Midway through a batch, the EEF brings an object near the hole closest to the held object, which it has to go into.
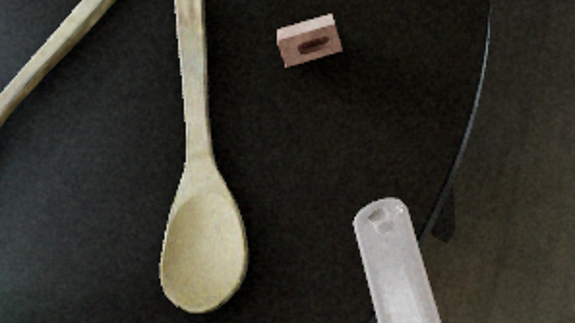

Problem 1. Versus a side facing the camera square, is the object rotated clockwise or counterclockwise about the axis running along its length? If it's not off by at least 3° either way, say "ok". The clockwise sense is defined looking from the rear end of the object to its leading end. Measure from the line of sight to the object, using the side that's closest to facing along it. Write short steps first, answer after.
Across its leading end, its midline runs from [364, 211] to [390, 200]
Square to the camera, that would run from [363, 209] to [390, 201]
So it's rolled about 8° counterclockwise
=> counterclockwise
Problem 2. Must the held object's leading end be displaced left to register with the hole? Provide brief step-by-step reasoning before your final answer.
Leading end at [377, 205], hole at [314, 45]
Gap along the axis ≈ 242.8 mm
Pushed straight in, it lands at [332, 40]
Its miss has a component of 18.4 px right
Scale that way ≈ 1.39 px/mm
Offset = 18.4 / 1.39 = 13.2 mm
=> yes
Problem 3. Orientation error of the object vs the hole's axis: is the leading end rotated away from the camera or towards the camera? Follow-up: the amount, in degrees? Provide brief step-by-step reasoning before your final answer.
Leading end at [377, 205]
50 mm back along its center line: [399, 281]
If it were straight, that would be at [397, 279]
The difference has a component of 2.5 px away from the camera
At about 2.47 px/mm, that's 2.5 / 2.47 = 1.0 mm
Its rear end leans asin(1.0 / 50) = 1° that way, so its leading end points towards the camera
=> towards, 1°
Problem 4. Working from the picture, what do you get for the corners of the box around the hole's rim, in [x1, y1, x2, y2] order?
[297, 36, 331, 54]
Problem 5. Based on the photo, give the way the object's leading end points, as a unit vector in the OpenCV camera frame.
[-0.12, -0.43, 0.90]
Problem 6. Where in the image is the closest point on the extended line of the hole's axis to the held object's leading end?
[345, 214]
